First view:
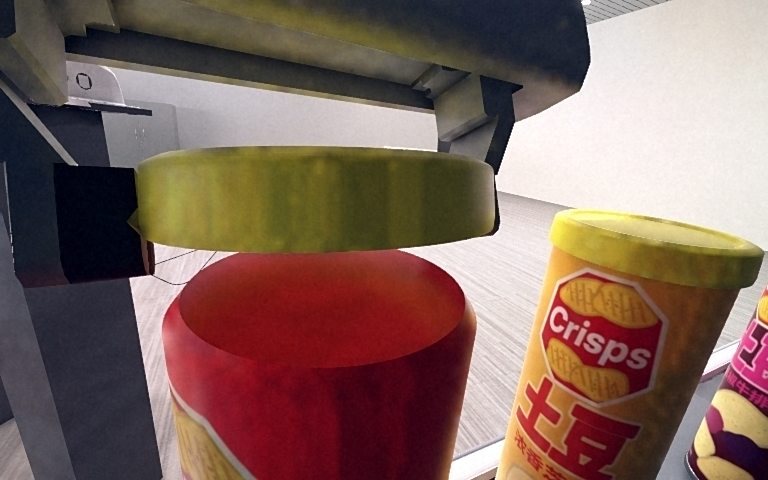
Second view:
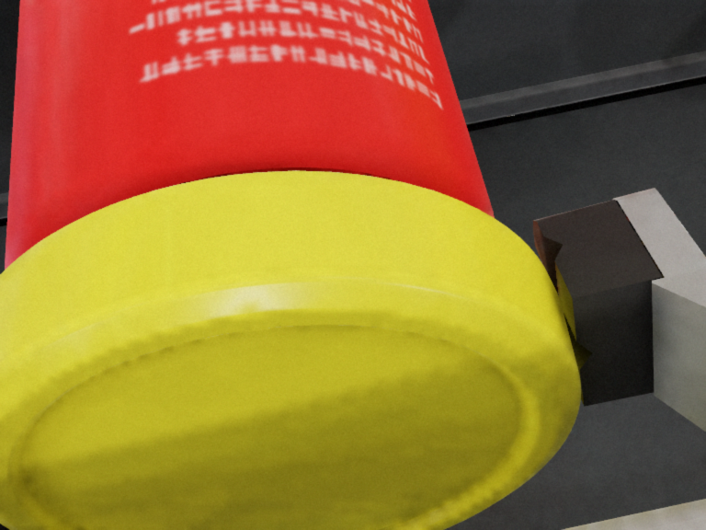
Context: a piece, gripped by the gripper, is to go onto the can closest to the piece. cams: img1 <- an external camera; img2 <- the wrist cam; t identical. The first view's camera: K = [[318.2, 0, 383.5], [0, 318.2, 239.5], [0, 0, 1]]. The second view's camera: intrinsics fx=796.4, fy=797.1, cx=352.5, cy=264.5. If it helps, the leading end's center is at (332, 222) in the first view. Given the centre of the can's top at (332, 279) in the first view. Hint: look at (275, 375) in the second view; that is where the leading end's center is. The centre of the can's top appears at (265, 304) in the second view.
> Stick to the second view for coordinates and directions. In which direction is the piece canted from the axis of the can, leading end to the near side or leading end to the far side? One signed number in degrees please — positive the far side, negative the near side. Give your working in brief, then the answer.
Leading end at (275, 375)
10 mm back along its center line: (282, 447)
If it were straight, that would be at (285, 452)
The difference has a component of 3.9 px to the near side
At about 2.61 px/mm, that's 3.9 / 2.61 = 1.5 mm
Its rear end leans asin(1.5 / 10) = 9° that way, so its leading end points to the far side
=> +9
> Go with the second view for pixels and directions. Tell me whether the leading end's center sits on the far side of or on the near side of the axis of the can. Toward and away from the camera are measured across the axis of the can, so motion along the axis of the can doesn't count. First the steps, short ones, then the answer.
The second view: leading end at (275, 375), can at (265, 304)
The first view: leading end at (332, 222), can at (332, 279)
Let g be the gap along the axis, d the offset away from the second view's camera, and s the offset to the right in the second view
s ≈ 0.2 mm
In the second view it looks 9.1 mm out along the axis: 0.88 g + 0.47 d = 9.1
In the first view it looks 13.3 mm out along the axis: 0.91 g - 0.41 d + 0.06 s = 13.3
Solving: g = 12.7 mm, d = -4.3 mm
=> near side
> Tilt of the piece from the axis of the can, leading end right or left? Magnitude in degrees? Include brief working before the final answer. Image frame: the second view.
Leading end at (275, 375)
10 mm back along its center line: (282, 447)
If it were straight, that would be at (285, 452)
The difference has a component of 3.0 px left
At about 8.43 px/mm, that's 3.0 / 8.43 = 0.4 mm
Its rear end leans asin(0.4 / 10) = 2° that way, so its leading end points right
=> 2° right
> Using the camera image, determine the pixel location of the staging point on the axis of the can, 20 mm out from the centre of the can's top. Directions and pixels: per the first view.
(335, 194)
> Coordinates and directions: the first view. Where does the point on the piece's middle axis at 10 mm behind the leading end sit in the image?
(331, 179)
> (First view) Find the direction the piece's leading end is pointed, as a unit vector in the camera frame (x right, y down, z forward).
[0.00, 0.99, 0.16]
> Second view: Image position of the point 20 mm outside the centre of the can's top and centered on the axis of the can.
(283, 442)
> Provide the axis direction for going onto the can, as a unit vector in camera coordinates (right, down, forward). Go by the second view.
[-0.17, -0.85, 0.50]
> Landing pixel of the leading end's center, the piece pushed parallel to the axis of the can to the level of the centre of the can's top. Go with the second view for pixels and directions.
(264, 288)
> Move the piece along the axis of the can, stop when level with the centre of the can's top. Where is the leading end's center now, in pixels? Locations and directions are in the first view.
(330, 272)
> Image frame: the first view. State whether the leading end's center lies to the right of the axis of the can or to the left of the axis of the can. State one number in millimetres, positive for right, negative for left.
-0.5
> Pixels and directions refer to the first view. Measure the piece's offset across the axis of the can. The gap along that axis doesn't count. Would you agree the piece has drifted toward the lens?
No
